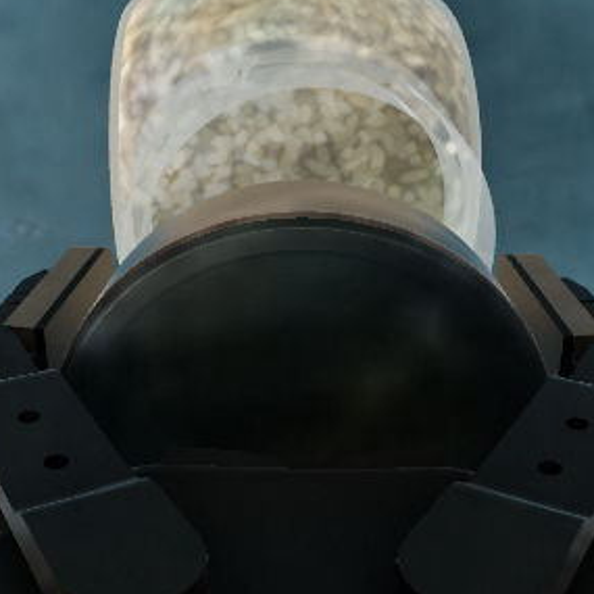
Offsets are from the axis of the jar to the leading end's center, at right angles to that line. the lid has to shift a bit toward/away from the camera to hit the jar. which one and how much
toward, 14 mm
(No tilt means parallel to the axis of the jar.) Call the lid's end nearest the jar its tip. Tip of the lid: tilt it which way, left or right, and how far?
4° to the left
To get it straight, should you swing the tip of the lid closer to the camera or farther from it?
closer
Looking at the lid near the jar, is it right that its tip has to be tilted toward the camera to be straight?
Yes
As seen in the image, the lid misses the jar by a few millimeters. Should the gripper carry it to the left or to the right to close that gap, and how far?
To the right, 6 mm
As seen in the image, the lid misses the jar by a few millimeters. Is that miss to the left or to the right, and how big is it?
To the left, 6 mm
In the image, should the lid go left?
No
